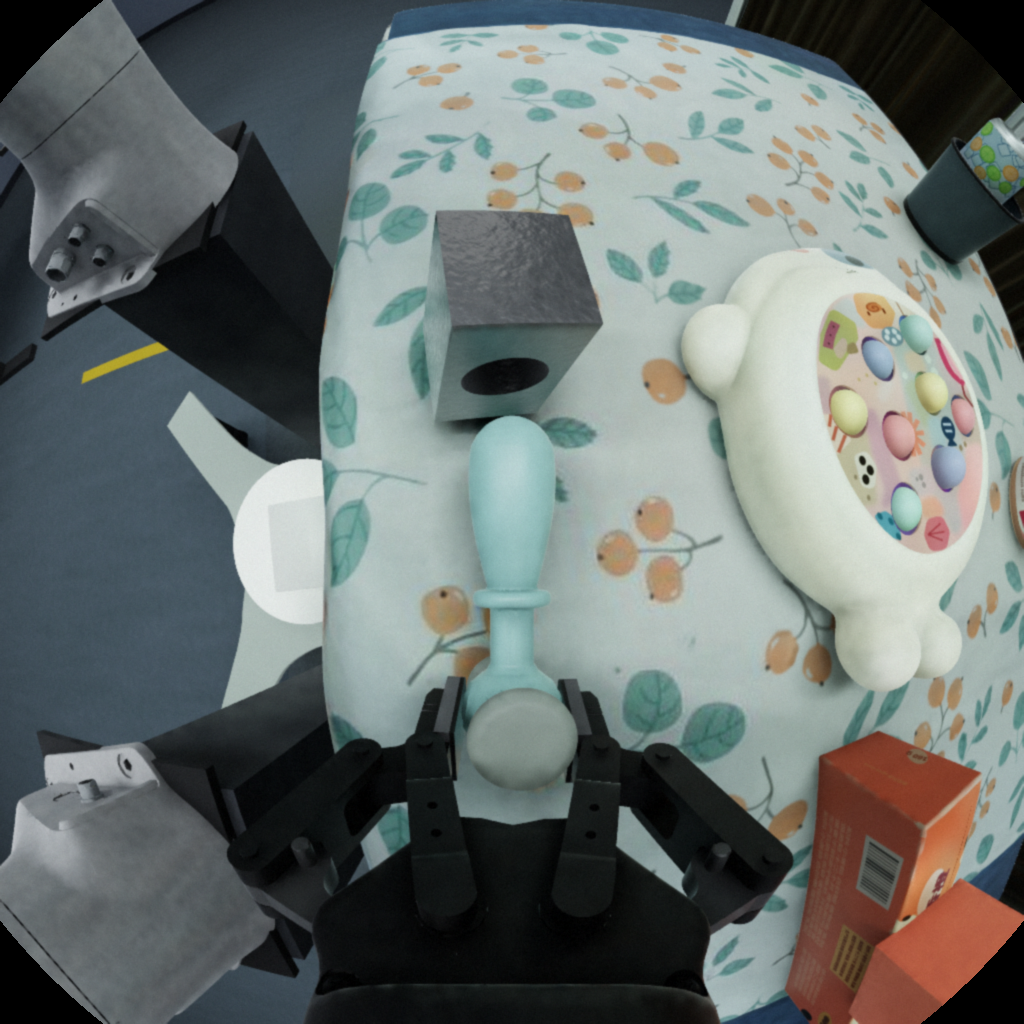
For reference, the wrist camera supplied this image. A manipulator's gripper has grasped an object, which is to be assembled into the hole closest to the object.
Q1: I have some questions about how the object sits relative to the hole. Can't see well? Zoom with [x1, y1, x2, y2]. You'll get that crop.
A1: [350, 240, 800, 690]
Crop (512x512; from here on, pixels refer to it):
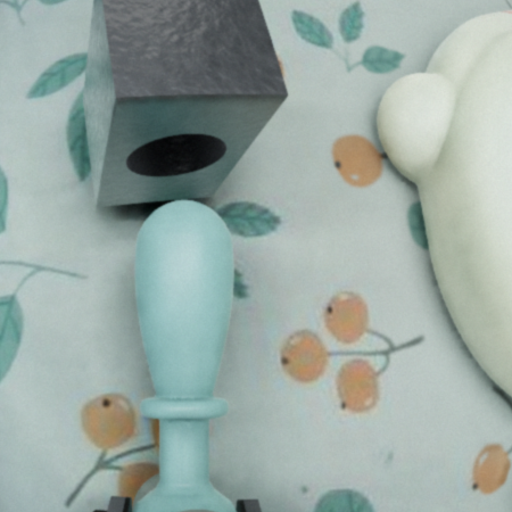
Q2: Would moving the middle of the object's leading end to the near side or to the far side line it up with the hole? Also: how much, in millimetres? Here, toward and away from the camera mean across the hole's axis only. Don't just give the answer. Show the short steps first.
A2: Leading end at (184, 202), hole at (176, 156)
Gap along the axis ≈ 13.1 mm
Pushed straight in, it lands at (178, 167)
Its miss has a component of 10.4 px to the far side
Scale that way ≈ 1.19 px/mm
Offset = 10.4 / 1.19 = 8.7 mm
=> 8.7 mm to the near side
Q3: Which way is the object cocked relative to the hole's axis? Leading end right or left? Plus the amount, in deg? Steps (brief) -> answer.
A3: Leading end at (184, 202)
50 mm back along its center line: (183, 353)
If it were straight, that would be at (211, 350)
The difference has a component of 27.4 px left
At about 3.15 px/mm, that's 27.4 / 3.15 = 8.7 mm
Its rear end leans asin(8.7 / 50) = 10° that way, so its leading end points right
=> 10 deg right
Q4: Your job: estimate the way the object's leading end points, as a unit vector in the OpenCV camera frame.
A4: [0.01, -0.99, 0.13]
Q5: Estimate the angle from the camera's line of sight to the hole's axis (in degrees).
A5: 66
